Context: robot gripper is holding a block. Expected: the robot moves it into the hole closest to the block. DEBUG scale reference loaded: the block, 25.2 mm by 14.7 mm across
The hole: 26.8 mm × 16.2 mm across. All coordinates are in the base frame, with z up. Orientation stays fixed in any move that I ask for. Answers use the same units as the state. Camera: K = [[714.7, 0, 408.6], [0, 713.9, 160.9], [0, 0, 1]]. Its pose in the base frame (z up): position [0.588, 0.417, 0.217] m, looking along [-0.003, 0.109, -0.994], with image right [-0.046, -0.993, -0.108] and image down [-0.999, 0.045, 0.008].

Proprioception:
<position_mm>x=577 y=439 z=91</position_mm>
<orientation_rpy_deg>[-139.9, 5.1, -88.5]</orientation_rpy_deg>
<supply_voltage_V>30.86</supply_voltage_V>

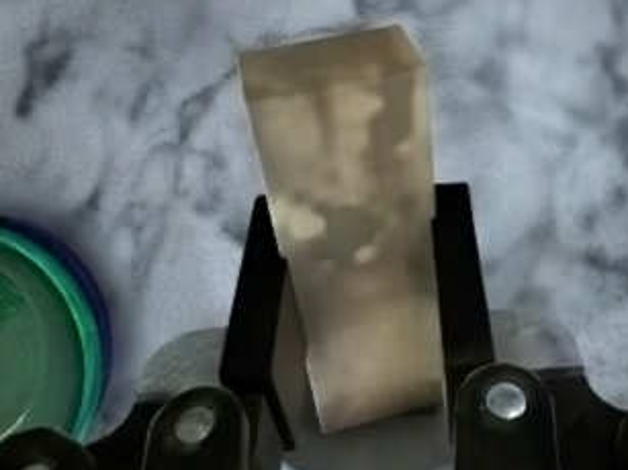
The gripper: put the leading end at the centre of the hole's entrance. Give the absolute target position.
x=577 y=440 z=88
